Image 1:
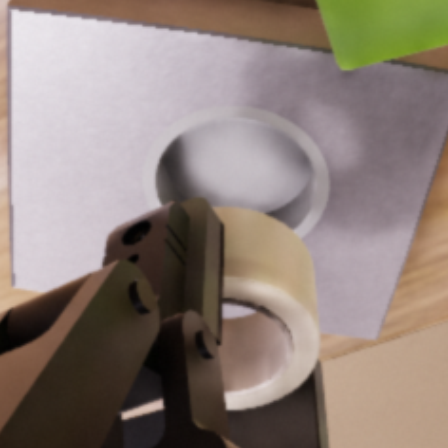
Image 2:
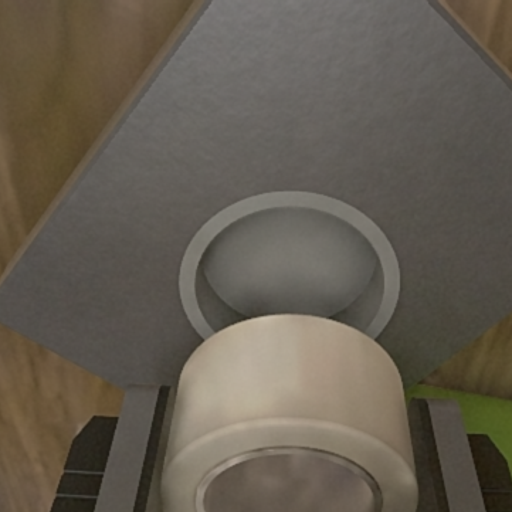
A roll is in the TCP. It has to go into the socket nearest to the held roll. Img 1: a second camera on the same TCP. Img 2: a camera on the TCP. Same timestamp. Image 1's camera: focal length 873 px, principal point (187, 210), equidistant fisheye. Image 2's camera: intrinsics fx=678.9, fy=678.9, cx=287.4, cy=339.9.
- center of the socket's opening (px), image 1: (235, 186)
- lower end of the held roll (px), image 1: (225, 276)
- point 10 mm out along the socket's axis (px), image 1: (233, 210)
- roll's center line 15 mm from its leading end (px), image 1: (224, 323)
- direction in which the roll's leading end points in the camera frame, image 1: [0.05, -0.61, 0.79]
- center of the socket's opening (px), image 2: (289, 290)
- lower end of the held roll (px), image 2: (290, 397)
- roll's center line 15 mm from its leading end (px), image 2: (289, 465)
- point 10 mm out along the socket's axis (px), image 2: (290, 319)
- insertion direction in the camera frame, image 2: [-0.01, -0.64, 0.77]
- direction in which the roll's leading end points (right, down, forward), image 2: [0.01, -0.67, 0.74]
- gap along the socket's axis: 33.4 mm
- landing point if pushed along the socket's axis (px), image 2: (288, 288)
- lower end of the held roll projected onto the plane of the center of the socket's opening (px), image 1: (233, 188)

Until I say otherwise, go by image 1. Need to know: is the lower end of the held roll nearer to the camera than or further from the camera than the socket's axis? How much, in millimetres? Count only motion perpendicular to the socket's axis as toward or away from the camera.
further, 0.5 mm

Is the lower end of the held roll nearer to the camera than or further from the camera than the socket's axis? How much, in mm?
further, 0.5 mm

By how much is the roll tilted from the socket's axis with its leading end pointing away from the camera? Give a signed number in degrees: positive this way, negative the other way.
1

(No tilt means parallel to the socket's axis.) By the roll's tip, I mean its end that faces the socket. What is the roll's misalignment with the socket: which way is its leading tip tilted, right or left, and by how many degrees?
Left, 3 degrees

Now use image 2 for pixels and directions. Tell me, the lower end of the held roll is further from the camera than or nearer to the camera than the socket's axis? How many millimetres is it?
nearer, 0.6 mm

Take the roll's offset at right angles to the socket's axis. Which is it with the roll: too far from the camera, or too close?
Too close to the camera, 0.6 mm.
